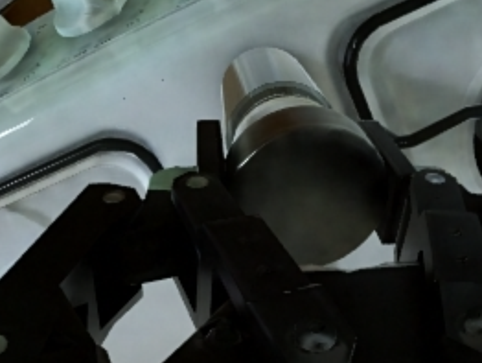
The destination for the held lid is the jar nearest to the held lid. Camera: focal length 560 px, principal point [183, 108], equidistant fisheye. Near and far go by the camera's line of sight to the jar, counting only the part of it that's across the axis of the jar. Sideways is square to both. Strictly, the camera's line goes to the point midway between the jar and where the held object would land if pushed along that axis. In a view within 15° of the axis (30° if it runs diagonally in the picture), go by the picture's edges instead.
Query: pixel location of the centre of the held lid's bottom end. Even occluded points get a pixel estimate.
[298, 177]
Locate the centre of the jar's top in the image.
[290, 156]
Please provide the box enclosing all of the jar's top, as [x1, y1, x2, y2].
[232, 100, 345, 208]
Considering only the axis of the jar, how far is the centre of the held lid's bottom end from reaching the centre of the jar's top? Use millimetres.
34.6 mm
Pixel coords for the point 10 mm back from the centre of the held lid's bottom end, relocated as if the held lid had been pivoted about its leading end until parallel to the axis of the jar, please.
[304, 193]
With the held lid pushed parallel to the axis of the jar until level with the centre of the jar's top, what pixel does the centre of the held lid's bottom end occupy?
[283, 136]
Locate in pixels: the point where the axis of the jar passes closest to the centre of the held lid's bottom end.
[305, 201]
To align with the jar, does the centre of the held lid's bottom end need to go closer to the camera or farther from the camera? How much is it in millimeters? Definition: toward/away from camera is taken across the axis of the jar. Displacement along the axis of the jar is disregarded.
7.7 mm farther
